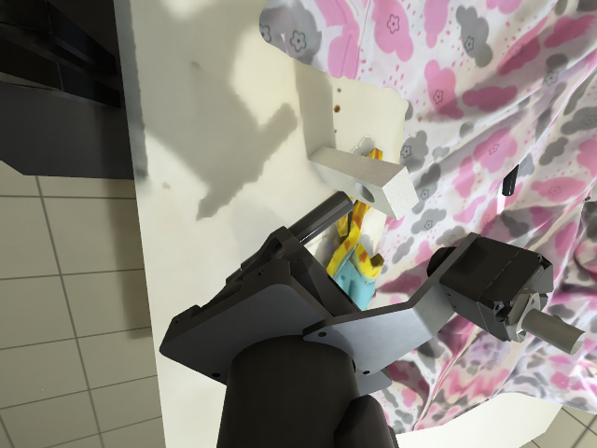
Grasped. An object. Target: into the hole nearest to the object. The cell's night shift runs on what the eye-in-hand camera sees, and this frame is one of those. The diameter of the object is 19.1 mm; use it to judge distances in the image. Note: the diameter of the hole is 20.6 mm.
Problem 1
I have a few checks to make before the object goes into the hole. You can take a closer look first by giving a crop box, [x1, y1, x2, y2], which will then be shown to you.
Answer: [270, 150, 390, 270]
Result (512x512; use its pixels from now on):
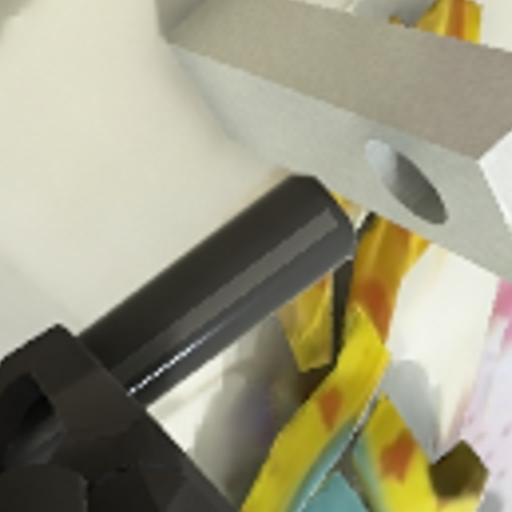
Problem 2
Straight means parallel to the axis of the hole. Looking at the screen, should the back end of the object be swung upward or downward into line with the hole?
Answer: downward
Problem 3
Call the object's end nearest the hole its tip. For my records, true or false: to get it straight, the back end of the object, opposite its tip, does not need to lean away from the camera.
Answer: True
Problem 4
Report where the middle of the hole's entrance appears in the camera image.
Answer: (405, 183)
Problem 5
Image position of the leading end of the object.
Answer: (333, 204)
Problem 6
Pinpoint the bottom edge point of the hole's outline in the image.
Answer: (444, 224)
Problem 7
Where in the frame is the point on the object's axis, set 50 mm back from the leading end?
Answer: (118, 366)
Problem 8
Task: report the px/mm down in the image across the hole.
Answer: 5.4
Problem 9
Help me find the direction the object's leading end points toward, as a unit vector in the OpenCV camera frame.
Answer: [0.80, -0.60, -0.11]
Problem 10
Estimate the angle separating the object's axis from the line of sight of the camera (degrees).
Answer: 83°
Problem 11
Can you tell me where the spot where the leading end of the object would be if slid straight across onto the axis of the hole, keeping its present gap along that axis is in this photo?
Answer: (355, 229)
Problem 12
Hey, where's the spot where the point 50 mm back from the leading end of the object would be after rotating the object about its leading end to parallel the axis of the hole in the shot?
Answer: (132, 387)
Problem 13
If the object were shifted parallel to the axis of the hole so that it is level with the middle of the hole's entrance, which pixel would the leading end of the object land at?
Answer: (384, 158)
